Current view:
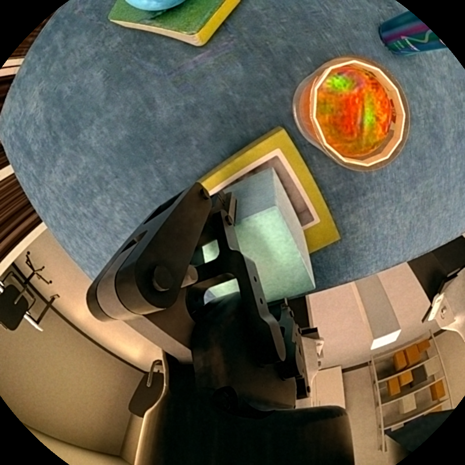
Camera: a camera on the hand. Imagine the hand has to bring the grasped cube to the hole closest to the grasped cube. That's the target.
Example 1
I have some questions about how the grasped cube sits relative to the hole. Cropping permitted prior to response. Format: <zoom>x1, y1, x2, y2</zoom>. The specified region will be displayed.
<zoom>130, 90, 350, 310</zoom>
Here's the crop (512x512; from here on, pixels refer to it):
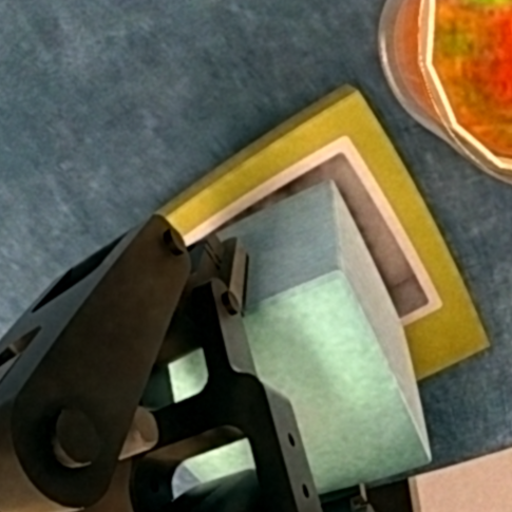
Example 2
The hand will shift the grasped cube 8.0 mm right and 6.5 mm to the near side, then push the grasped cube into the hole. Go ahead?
No. Turn the grasped cube 5 degrees counterclockwise, as seen from its tail end. Then make that move, and guide it straight in.
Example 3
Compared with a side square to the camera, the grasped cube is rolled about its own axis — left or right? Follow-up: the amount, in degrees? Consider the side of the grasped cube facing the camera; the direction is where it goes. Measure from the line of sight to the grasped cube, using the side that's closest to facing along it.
left, 32 degrees
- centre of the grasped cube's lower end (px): (287, 293)
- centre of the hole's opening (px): (308, 277)
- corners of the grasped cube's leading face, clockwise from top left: (164, 259), (330, 175), (403, 327), (254, 383)
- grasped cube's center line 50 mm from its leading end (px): (280, 376)
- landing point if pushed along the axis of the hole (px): (287, 291)
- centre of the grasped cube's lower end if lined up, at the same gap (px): (308, 279)
